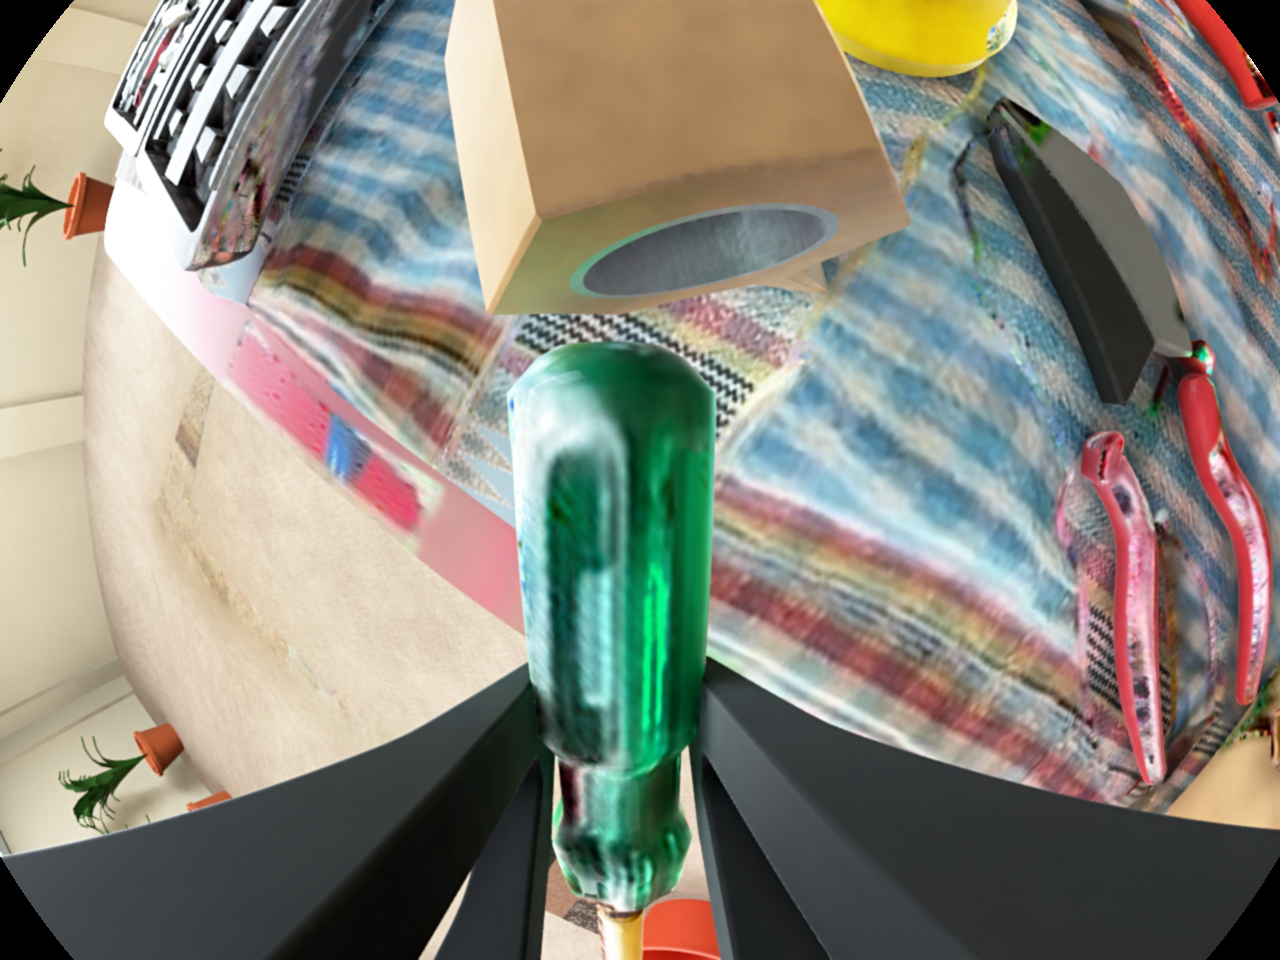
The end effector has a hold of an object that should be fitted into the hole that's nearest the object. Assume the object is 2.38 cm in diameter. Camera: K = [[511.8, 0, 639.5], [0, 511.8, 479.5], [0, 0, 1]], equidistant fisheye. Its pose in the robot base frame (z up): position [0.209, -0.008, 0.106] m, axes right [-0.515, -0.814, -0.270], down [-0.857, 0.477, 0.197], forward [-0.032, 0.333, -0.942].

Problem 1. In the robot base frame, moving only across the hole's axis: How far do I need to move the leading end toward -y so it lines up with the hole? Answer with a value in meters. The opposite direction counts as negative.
+0.0124
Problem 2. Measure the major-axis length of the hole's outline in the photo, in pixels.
249 px
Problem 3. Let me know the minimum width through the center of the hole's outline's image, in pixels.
64 px
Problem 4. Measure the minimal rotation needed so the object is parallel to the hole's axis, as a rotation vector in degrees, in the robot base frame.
[-2, -5, 12]
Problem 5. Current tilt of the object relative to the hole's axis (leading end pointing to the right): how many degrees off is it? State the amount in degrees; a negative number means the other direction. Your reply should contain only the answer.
+13
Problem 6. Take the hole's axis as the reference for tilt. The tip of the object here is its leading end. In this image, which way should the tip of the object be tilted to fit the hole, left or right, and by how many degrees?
Left, 13 degrees
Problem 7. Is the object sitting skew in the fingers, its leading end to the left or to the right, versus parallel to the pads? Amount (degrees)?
Right, 1 degree
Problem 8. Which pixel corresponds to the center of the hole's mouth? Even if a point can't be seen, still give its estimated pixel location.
(705, 257)
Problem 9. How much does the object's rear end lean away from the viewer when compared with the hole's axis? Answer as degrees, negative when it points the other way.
-2
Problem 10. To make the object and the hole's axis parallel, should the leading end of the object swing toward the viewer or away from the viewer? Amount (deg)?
Toward, 2 degrees
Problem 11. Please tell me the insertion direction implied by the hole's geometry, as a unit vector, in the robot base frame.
[0.95, -0.32, 0.00]
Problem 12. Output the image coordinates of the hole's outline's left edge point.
(584, 286)
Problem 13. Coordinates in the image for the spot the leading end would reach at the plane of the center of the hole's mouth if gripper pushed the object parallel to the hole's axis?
(596, 290)
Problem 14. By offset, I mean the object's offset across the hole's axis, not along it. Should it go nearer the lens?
Yes
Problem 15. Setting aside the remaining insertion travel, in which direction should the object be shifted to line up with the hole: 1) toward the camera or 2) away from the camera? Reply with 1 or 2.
1
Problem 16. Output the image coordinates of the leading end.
(610, 349)
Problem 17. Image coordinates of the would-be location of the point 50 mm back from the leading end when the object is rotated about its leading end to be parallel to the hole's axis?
(699, 723)
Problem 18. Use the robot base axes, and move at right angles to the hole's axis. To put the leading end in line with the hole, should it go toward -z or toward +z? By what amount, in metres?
+z, 0.0004 m
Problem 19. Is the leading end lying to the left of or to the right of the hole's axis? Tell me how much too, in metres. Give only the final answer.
Left, 0.0128 m
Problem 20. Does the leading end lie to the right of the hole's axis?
No
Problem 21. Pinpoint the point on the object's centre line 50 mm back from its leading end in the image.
(615, 735)
